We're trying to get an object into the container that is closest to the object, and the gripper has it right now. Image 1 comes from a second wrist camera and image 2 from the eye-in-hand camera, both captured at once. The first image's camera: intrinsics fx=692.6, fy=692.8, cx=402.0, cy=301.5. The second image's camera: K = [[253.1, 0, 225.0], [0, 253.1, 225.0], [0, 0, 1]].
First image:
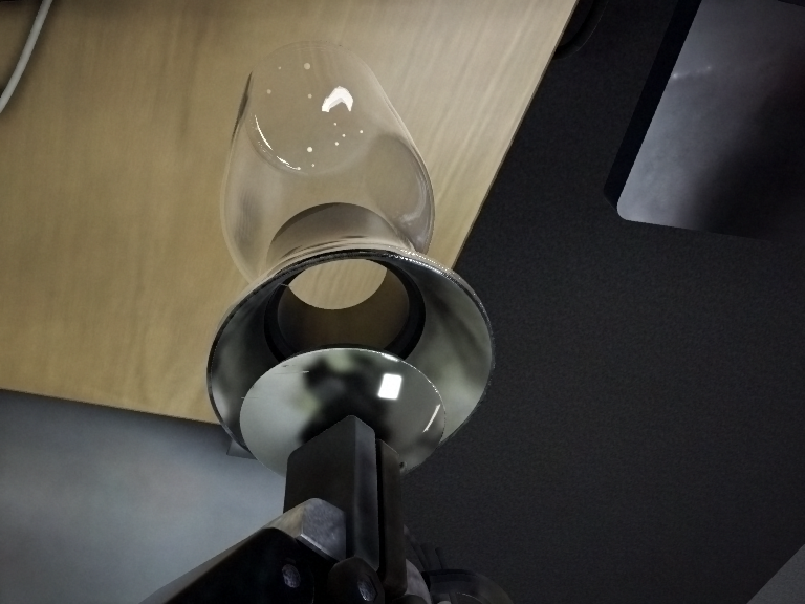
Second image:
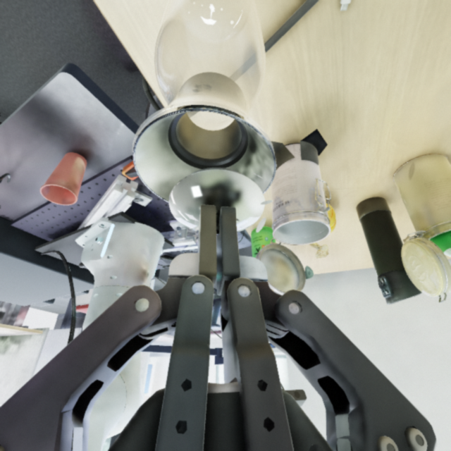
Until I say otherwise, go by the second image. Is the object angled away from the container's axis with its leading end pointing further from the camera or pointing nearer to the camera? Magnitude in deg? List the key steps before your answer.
Leading end at [217, 197]
20 mm back along its center line: [216, 226]
If it were straight, that would be at [216, 228]
The difference has a component of 2.5 px nearer to the camera
At about 1.01 px/mm, that's 2.5 / 1.01 = 2.5 mm
Its back end leans asin(2.5 / 20) = 7° that way, so its leading end points further from the camera
=> Further, 7 degrees
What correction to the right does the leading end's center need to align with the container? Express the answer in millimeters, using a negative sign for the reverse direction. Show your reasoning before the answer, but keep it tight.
Leading end at [217, 197], container at [204, 172]
Gap along the axis ≈ 17.7 mm
Pushed straight in, it lands at [218, 173]
Its miss has a component of 13.7 px to the right
Scale that way ≈ 1.71 px/mm
Offset = 13.7 / 1.71 = 8.0 mm
=> -8.0
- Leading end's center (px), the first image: [344, 404]
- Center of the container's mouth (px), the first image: [356, 377]
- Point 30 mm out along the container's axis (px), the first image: [369, 454]
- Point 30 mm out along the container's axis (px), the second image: [201, 214]
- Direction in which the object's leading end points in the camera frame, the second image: [-0.01, -0.79, 0.62]
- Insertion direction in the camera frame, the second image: [0.01, -0.85, 0.52]
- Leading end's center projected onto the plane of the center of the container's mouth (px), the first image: [338, 362]
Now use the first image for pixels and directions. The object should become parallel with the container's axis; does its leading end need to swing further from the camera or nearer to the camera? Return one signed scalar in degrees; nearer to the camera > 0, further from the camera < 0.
-4
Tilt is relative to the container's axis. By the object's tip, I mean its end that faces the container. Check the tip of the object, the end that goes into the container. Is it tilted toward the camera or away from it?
Toward the camera
